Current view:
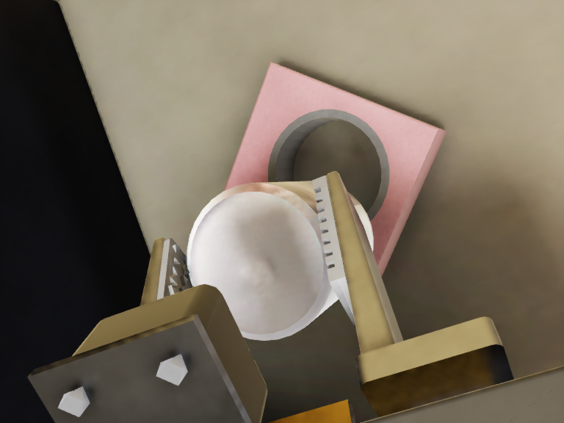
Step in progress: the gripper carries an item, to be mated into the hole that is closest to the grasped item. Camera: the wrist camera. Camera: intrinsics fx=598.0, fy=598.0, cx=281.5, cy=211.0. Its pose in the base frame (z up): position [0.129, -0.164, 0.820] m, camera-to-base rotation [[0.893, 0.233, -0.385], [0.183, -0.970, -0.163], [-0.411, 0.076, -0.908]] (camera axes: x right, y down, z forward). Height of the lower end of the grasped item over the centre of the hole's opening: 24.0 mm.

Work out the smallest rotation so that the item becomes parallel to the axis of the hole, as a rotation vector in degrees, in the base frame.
[2, -4, 0]
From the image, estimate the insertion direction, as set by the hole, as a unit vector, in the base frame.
[0.00, 0.00, -1.00]
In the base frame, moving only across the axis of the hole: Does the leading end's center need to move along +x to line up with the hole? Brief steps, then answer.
Move toward the bottom of the picture ≈ -24.5 mm, along [0.40, -0.92, 0.00]
Move to the far side ≈ -0.3 mm, along [-0.92, -0.40, 0.00]
x: -24.5 × 0.4 + -0.3 × -0.92 = -9.5 mm
=> No
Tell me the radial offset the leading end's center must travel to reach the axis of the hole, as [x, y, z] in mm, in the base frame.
[-9.5, 22.6, 0.0]
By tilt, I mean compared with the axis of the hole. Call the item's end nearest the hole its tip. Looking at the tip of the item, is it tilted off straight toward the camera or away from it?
Away
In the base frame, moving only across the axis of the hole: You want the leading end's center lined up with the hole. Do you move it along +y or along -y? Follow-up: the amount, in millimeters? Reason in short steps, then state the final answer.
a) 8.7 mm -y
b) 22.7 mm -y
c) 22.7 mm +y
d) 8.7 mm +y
Move toward the bottom of the picture ≈ -24.5 mm, along [0.40, -0.92, 0.00]
Move to the far side ≈ -0.3 mm, along [-0.92, -0.40, 0.00]
y: -24.5 × -0.92 + -0.3 × -0.4 = 22.7 mm
=> c
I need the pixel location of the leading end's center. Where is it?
[315, 240]
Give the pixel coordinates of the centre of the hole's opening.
[326, 174]
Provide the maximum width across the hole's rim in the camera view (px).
113 px
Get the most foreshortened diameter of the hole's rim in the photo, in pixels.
106 px
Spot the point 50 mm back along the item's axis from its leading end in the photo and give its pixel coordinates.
[267, 258]
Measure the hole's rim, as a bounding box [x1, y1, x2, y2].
[275, 117, 381, 230]
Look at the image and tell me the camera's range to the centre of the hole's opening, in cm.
24.7 cm
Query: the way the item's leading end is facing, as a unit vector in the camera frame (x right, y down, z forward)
[0.34, -0.06, 0.94]
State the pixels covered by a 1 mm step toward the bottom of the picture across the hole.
2.4
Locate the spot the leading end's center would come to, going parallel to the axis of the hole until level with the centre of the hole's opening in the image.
[336, 233]
